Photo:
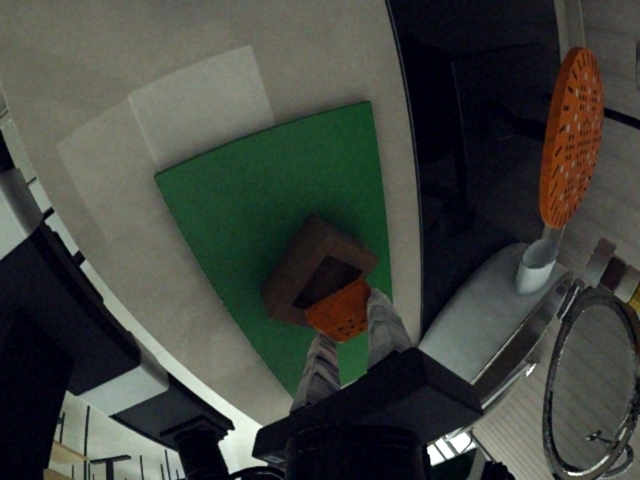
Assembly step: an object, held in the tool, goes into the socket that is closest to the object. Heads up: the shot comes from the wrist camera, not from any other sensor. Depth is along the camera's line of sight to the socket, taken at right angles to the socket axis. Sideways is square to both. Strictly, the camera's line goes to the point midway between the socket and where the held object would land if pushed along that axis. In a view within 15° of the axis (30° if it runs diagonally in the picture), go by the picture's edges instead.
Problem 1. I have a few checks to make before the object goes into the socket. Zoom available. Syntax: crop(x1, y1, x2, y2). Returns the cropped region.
crop(270, 220, 420, 370)
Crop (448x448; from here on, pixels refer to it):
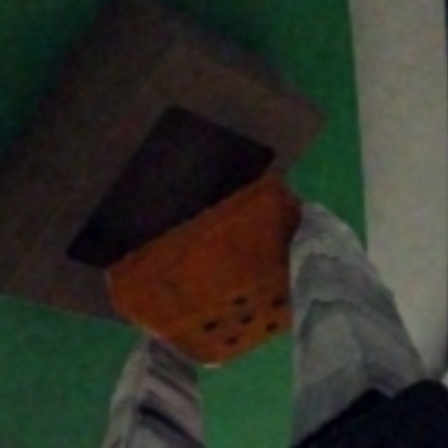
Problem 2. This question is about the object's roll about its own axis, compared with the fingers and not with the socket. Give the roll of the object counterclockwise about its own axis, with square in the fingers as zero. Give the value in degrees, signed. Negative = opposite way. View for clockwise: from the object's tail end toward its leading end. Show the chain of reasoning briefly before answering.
Across its leading end, its midline runs from (146, 295) to (305, 205)
Square in the fingers, that would run from (162, 303) to (292, 195)
So it's rolled about 15° clockwise
So: -15
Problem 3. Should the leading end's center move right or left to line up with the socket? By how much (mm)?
left, 3.0 mm
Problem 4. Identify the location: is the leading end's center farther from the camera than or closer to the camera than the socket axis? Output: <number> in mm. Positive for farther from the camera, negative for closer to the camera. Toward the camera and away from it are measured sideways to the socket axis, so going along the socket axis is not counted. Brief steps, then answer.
Leading end at (224, 252), socket at (173, 203)
Gap along the axis ≈ 15.5 mm
Pushed straight in, it lands at (194, 212)
Its miss has a component of 19.2 px farther from the camera
Scale that way ≈ 2.88 px/mm
Offset = 19.2 / 2.88 = 6.7 mm
So: 6.7
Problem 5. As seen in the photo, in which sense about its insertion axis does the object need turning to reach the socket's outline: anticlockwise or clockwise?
anticlockwise
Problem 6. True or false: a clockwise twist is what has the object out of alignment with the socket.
True
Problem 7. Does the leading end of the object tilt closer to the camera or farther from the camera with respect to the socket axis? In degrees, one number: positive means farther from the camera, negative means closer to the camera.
-2
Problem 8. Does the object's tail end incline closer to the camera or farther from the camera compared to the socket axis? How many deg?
farther, 2°
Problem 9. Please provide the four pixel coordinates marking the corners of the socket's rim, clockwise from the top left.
(170, 101), (279, 151), (175, 288), (60, 256)
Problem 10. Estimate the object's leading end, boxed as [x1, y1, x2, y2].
[103, 166, 335, 322]
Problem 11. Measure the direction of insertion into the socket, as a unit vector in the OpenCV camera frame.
[-0.39, -0.46, 0.80]
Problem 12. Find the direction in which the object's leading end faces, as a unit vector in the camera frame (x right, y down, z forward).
[-0.19, -0.61, 0.77]
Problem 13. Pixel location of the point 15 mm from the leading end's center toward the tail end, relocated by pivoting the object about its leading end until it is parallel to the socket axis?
(256, 295)
